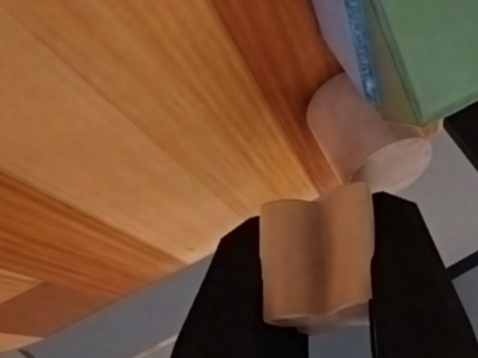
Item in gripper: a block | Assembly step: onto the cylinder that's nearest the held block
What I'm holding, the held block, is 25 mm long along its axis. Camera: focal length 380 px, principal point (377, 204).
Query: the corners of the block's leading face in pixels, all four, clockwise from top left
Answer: (256, 203), (366, 177), (389, 222), (302, 241)
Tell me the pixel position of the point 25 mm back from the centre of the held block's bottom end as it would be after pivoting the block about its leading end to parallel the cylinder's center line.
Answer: (378, 307)
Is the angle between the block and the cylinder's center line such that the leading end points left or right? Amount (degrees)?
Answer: right, 20°
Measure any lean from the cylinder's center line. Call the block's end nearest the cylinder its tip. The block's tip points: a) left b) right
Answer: b
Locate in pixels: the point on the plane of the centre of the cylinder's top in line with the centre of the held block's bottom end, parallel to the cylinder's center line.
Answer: (312, 180)
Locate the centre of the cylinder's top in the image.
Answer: (390, 174)
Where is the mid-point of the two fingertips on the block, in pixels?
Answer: (334, 233)
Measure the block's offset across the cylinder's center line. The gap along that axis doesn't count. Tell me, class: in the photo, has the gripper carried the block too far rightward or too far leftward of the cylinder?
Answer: It has carried it too far leftward.
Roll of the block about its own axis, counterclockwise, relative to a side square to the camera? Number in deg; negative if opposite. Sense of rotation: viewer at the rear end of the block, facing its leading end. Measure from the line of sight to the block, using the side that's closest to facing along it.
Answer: 18
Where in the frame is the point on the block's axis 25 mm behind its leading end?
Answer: (337, 320)
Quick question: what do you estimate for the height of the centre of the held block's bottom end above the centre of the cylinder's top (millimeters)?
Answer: 10.7 mm
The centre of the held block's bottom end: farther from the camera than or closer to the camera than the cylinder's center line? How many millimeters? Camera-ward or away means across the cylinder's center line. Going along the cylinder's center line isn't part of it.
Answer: closer, 18.2 mm
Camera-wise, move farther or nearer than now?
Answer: Farther
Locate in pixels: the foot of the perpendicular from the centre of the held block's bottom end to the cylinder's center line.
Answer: (408, 202)
